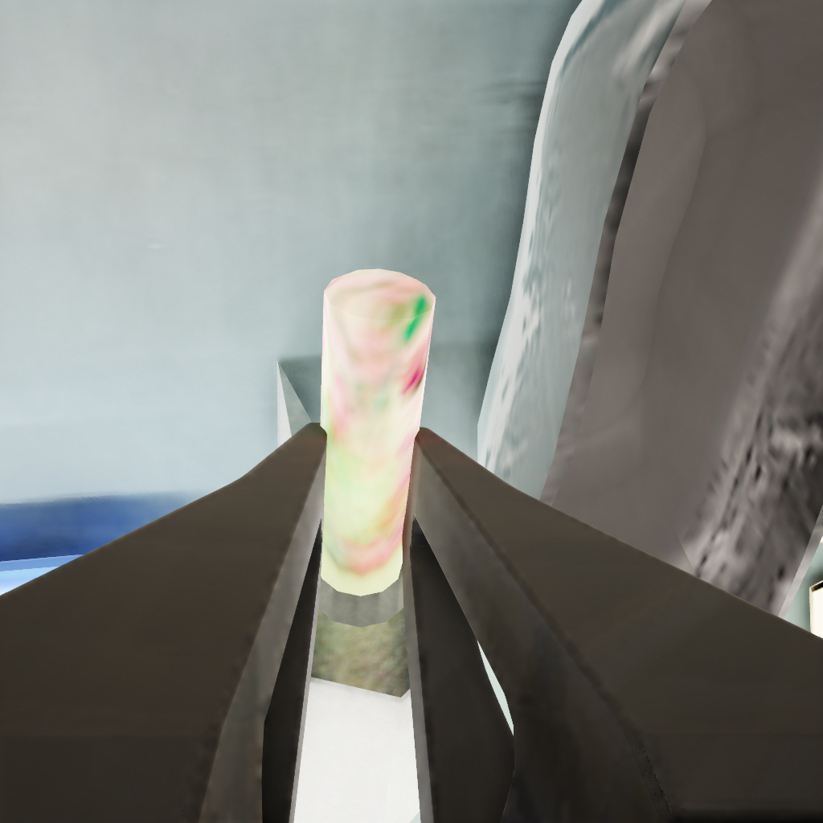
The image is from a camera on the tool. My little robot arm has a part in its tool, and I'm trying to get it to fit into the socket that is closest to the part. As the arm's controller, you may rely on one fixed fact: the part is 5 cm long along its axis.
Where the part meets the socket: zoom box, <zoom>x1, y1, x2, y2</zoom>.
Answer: <zoom>120, 260, 500, 640</zoom>
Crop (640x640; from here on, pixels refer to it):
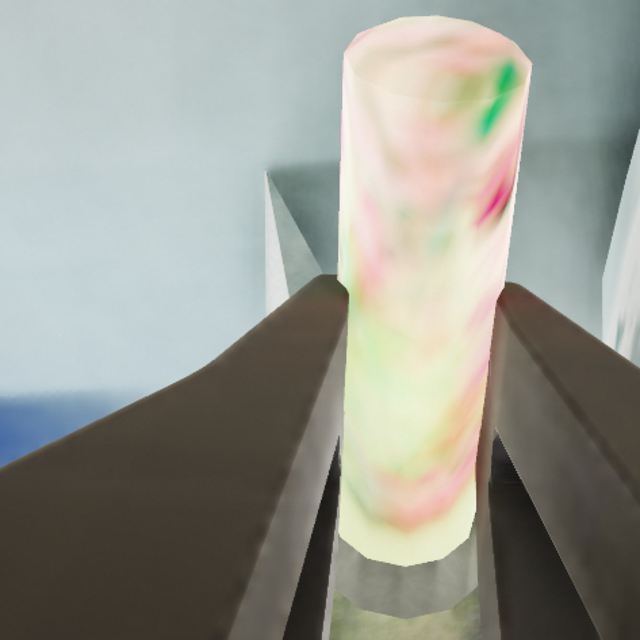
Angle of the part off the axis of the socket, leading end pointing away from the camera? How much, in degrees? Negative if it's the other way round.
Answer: 0
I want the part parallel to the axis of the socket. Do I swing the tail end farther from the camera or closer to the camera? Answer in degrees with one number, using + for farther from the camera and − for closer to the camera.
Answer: 0
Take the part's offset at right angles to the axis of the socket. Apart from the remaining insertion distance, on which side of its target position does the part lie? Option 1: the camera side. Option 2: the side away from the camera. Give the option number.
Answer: 2
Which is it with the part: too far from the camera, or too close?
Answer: Too far from the camera, 3.0 mm.
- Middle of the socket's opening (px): [404, 548]
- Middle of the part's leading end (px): [403, 516]
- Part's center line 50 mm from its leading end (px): [439, 46]
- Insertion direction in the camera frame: [-0.10, 0.82, 0.56]
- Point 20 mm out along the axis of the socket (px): [417, 391]
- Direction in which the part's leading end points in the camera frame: [-0.10, 0.82, 0.57]
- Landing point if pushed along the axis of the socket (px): [402, 524]
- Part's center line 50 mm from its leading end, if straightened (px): [443, 45]
